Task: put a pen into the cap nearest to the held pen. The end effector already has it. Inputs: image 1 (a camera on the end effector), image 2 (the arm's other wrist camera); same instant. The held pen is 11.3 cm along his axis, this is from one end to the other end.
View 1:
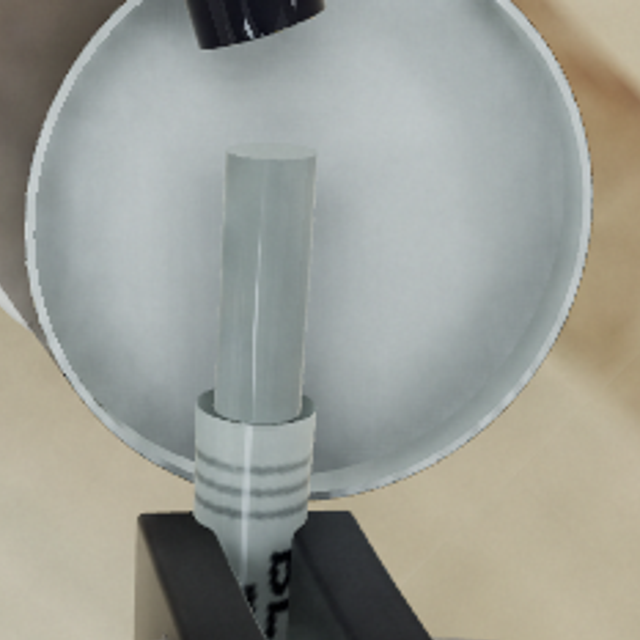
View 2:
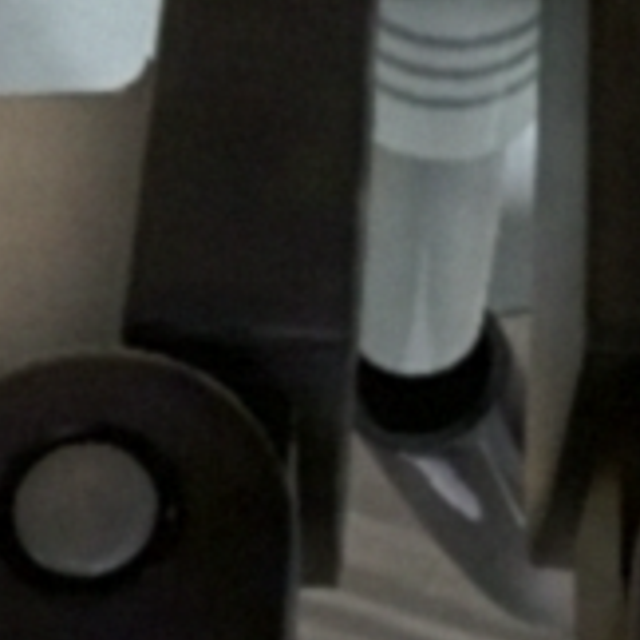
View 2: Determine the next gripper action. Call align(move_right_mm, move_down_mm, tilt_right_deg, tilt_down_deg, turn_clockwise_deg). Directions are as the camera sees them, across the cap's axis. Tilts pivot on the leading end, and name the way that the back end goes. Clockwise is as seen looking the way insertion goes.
align(-2.6, -1.7, -19, 3, 0)
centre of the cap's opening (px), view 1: (262, 29)
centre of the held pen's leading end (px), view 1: (271, 150)
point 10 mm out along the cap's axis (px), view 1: (290, 128)
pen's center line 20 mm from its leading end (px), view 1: (260, 344)
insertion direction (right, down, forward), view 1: [-0.32, -0.91, -0.28]
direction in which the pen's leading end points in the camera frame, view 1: [0.00, -0.94, -0.34]
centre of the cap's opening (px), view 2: (420, 365)
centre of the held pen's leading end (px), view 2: (413, 312)
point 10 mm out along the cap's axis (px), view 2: (380, 301)
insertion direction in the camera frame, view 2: [0.25, 0.53, 0.81]
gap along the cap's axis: 11 mm
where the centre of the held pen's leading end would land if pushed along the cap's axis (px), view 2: (456, 384)
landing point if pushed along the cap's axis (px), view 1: (239, 39)
